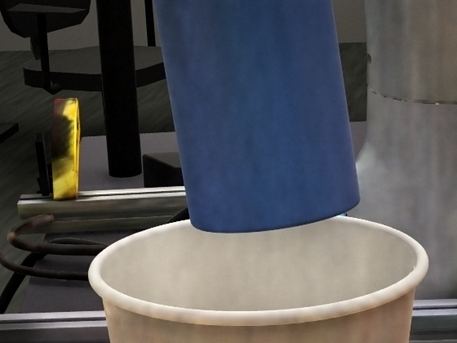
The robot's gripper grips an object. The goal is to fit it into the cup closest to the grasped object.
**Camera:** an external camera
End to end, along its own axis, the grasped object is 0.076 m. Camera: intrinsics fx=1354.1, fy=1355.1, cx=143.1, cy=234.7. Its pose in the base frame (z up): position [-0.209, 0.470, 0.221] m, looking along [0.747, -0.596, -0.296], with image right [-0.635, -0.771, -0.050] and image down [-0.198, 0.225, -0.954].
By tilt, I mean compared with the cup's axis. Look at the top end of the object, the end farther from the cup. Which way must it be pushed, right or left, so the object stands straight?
Right
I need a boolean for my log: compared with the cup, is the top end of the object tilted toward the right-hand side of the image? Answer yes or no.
no
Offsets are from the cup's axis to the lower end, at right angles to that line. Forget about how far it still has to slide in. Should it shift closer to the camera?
No
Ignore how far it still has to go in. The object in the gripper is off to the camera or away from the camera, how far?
To the camera, 3.2 mm.
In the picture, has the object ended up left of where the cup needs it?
No
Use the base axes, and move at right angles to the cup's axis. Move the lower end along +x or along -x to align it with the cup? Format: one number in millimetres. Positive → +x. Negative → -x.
5.6
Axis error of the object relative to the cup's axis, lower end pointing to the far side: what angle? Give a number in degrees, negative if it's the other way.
-5
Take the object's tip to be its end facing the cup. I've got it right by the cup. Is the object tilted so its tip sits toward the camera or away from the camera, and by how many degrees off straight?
Tip toward the camera, 5°
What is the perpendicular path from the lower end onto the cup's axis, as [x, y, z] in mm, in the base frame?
[5.6, 1.2, 0.0]
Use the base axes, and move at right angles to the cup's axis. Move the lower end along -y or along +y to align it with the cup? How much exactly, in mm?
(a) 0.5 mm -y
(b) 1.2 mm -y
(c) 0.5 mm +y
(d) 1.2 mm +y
d
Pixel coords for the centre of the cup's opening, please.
[256, 257]
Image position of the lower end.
[275, 213]
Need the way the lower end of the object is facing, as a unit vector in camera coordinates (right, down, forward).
[0.15, 0.97, 0.20]
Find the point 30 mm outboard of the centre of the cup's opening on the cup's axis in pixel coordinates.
[253, 134]
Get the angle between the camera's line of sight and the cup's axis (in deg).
72°
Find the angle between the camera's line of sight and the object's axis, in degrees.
79°
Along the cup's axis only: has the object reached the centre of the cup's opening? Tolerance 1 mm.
no
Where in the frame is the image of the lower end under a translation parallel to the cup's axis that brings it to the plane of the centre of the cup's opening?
[276, 260]
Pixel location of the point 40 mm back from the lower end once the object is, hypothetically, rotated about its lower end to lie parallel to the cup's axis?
[271, 43]
